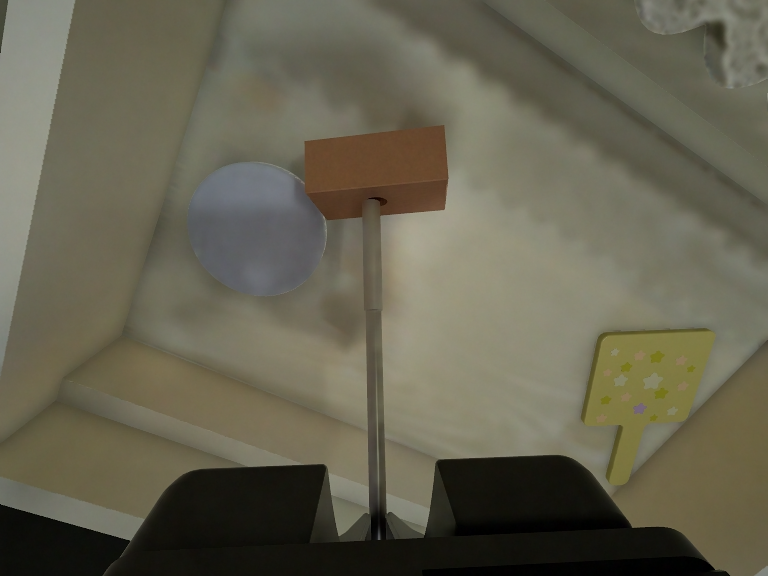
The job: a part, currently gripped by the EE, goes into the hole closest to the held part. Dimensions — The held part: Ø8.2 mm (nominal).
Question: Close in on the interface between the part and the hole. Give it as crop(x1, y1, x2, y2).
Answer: crop(310, 160, 410, 260)
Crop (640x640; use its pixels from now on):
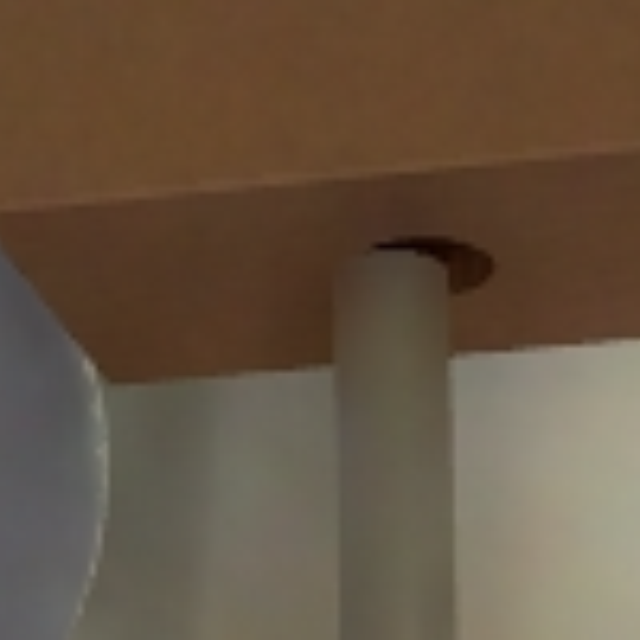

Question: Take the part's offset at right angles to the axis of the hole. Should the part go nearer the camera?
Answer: No

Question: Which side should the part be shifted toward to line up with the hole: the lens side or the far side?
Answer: the far side
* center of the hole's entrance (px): [420, 269]
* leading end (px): [390, 275]
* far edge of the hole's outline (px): [421, 299]
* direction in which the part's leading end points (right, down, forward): [-0.03, -0.98, 0.18]
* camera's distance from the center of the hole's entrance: 17.3 cm
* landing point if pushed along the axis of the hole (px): [389, 235]
